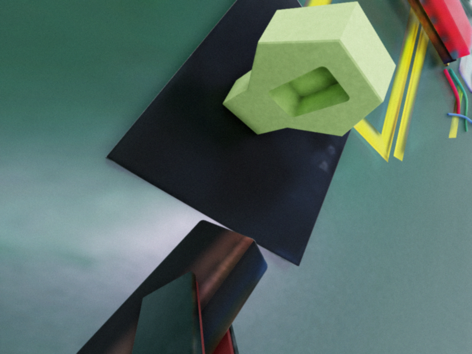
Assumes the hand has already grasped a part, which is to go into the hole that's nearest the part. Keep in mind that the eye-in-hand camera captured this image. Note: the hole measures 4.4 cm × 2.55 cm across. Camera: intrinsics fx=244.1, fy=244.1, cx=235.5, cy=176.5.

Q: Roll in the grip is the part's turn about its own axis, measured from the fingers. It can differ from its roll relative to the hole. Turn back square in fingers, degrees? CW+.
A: -6°
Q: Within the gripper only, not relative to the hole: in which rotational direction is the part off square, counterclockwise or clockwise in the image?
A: Clockwise
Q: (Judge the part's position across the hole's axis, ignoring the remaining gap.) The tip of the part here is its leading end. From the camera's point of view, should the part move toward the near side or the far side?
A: Toward the near side.
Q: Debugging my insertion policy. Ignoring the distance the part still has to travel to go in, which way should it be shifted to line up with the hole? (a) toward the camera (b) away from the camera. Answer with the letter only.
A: a
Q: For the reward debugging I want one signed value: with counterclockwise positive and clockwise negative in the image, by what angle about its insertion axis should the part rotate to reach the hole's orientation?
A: 16°
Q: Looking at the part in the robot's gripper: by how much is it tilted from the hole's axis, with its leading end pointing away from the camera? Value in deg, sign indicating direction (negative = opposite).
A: 16
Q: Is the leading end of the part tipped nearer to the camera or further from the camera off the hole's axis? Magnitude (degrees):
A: further, 16 degrees
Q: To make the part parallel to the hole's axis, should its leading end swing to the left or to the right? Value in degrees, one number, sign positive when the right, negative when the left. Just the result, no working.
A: -12
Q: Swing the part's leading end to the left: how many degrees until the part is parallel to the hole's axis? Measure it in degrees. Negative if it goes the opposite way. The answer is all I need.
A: 12
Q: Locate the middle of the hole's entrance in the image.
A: (305, 95)
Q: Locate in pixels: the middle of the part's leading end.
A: (234, 240)
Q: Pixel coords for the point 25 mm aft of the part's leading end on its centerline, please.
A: (204, 277)
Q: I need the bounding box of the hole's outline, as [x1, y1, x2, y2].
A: [265, 64, 352, 118]
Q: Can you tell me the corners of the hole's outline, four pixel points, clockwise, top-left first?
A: (265, 92), (324, 64), (352, 99), (291, 118)
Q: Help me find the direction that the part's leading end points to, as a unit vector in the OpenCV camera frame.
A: [0.60, -0.63, 0.50]
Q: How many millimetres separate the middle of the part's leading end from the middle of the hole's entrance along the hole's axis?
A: 89.2 mm
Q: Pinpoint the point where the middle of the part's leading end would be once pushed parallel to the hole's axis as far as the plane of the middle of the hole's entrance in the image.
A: (293, 115)
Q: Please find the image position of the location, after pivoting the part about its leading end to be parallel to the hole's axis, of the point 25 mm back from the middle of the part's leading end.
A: (213, 284)
